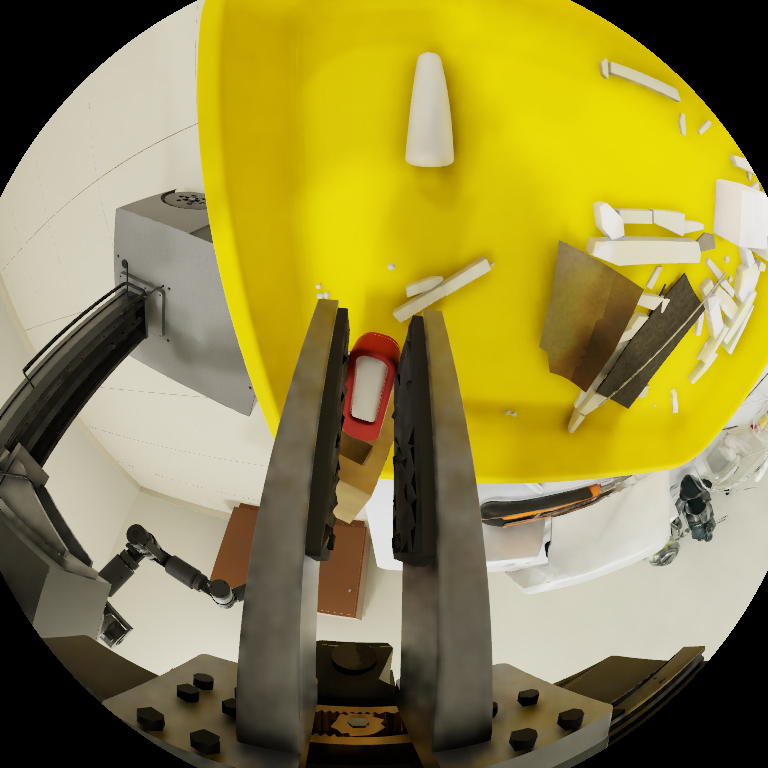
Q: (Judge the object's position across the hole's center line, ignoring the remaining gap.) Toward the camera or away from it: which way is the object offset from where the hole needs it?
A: Toward
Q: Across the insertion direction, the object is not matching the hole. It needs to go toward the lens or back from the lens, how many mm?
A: Back from the lens, 1.9 mm.
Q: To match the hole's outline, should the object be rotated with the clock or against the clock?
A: with
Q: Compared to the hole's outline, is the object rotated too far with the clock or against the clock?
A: against
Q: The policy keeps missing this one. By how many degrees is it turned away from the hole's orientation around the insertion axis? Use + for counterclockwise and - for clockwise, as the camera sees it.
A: 6°
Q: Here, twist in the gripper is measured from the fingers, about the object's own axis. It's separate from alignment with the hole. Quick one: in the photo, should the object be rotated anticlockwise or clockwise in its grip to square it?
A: It should be rotated anticlockwise in its grip.
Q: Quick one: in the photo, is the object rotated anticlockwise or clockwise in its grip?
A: It's rotated clockwise in its grip.
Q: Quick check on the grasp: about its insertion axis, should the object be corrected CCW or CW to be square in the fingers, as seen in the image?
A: CCW
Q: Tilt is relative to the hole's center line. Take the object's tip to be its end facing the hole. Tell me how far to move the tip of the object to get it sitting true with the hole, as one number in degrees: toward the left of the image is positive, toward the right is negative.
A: 9°
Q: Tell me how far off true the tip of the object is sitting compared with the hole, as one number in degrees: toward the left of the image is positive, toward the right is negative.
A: -9°
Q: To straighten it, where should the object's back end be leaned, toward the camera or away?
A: It should be leaned away from the camera.
